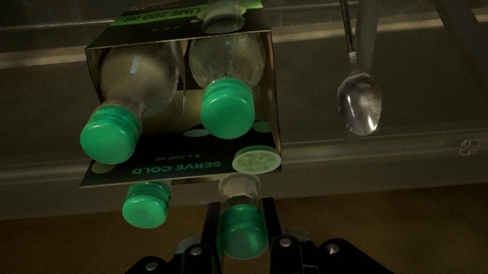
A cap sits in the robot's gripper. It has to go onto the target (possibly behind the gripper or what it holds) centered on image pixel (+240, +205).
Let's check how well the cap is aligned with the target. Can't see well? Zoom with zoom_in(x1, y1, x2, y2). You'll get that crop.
zoom_in(190, 170, 290, 270)
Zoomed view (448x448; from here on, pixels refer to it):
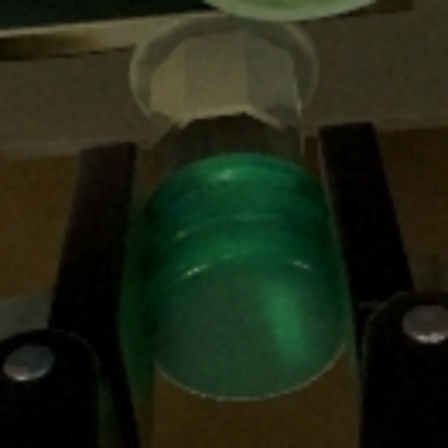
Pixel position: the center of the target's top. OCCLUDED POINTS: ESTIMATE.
[228, 160]
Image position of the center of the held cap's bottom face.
[238, 227]
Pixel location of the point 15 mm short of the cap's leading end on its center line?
[244, 319]
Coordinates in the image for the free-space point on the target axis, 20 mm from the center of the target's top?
[234, 287]
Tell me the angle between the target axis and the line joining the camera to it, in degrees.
47.3°
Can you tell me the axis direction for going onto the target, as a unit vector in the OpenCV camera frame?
[-0.04, -0.58, 0.81]
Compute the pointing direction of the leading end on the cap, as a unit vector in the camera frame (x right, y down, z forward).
[-0.05, -0.50, 0.87]
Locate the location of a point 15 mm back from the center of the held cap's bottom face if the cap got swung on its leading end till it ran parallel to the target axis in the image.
[244, 327]
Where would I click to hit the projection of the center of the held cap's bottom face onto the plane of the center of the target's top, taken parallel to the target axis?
[236, 178]
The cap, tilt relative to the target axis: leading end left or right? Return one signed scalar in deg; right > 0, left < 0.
-0.3
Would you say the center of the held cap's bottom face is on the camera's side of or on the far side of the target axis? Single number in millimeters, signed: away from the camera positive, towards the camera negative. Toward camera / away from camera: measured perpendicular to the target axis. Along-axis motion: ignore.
3
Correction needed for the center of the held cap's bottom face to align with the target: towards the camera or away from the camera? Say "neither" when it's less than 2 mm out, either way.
Towards
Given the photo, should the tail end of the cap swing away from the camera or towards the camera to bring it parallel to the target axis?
Away
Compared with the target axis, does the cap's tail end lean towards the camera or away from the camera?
Towards
